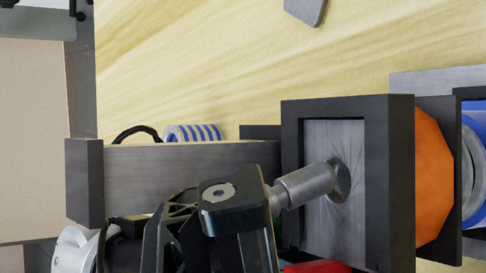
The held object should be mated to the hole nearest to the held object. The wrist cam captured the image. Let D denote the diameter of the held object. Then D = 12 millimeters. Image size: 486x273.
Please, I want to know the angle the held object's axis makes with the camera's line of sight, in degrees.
61
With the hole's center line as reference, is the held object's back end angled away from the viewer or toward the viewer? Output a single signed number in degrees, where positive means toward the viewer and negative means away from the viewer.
-9
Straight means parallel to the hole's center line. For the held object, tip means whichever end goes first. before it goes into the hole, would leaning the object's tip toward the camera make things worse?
yes
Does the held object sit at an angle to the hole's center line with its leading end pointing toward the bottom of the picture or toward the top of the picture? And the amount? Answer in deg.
17 degrees up
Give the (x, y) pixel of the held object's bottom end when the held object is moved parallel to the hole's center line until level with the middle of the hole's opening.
(333, 174)
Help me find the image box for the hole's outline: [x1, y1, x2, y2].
[321, 158, 350, 203]
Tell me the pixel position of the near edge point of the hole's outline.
(350, 179)
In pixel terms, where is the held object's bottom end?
(328, 174)
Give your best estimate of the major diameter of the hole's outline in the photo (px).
45
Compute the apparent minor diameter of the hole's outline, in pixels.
29
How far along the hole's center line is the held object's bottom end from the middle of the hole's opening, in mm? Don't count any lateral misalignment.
2.3 mm
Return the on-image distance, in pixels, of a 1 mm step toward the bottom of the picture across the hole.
2.8
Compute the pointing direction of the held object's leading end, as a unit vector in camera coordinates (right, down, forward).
[0.86, -0.33, 0.39]
